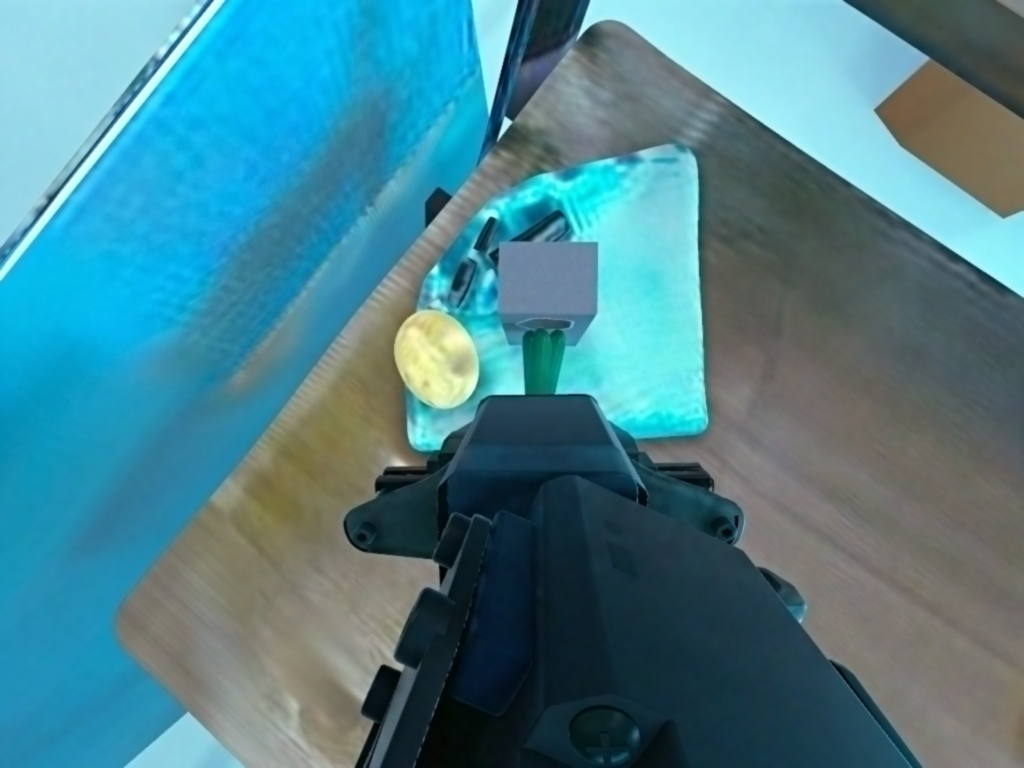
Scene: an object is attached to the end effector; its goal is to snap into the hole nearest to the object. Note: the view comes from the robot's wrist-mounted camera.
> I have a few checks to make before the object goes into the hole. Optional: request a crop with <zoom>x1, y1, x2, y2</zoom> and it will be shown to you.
<zoom>490, 290, 600, 400</zoom>
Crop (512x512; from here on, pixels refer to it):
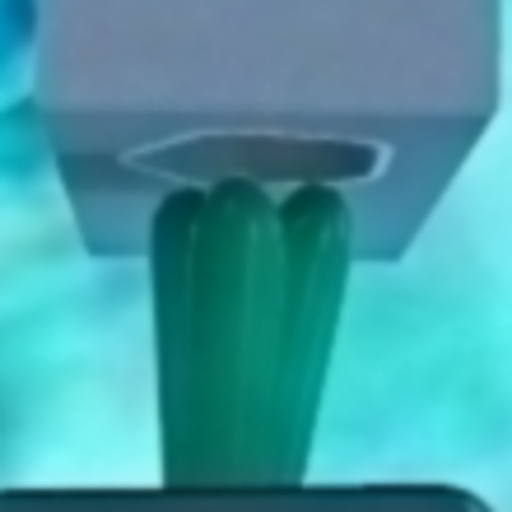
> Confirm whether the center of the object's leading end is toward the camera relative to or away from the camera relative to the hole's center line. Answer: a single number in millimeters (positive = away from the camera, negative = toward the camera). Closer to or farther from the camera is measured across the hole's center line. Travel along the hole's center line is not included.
2.7
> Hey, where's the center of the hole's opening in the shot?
(260, 161)
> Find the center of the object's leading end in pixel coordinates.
(258, 186)
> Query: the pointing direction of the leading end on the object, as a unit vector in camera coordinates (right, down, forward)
[0.05, -1.00, 0.07]
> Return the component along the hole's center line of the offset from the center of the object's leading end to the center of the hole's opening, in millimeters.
1.6 mm
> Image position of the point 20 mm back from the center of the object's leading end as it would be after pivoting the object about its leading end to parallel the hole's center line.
(253, 419)
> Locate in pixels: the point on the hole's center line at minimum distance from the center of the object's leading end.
(260, 180)
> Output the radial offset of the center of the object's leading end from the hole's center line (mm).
2.7 mm
